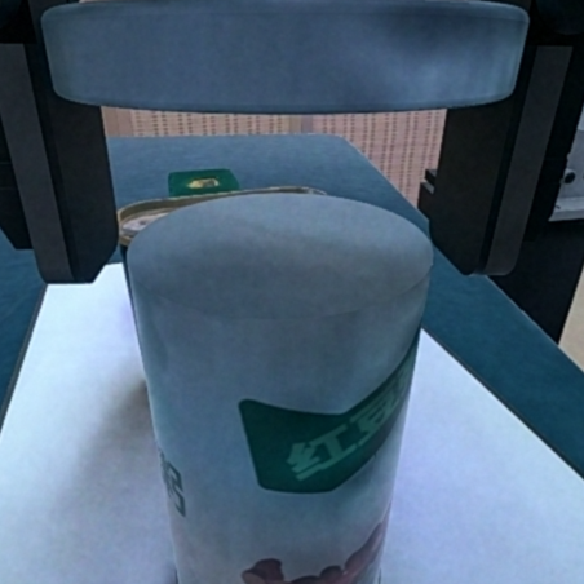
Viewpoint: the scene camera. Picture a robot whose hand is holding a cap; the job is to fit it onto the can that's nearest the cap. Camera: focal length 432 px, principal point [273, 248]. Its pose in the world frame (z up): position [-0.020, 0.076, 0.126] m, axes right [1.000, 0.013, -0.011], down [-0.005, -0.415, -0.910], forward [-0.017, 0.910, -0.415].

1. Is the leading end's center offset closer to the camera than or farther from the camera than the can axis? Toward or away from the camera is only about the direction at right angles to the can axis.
Closer

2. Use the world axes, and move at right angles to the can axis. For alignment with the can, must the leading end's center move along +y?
Yes

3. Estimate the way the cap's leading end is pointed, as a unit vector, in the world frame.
[-0.01, 0.01, -1.00]

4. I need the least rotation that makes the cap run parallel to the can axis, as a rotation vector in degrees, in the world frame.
[0, -1, 0]

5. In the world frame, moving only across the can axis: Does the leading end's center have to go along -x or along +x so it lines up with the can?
-x

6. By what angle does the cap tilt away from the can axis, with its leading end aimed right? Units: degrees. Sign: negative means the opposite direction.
-0.7

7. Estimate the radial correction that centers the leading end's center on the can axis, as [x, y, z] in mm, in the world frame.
[-0.7, 14.2, 0.0]

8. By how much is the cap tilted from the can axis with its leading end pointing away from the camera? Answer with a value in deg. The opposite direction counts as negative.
0.3
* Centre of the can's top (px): [279, 236]
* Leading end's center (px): [281, 86]
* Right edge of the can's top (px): [426, 235]
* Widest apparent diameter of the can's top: 306 px
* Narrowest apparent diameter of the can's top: 125 px
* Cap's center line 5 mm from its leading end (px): [282, 52]
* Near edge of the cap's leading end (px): [283, 116]
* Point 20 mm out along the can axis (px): [278, 145]
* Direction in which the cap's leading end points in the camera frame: [0.00, 0.91, 0.42]
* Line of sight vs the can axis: 67.0°
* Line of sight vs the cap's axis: 85.6°
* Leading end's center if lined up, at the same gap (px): [278, 81]
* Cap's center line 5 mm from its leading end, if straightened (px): [281, 52]
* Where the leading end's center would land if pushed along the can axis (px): [282, 265]
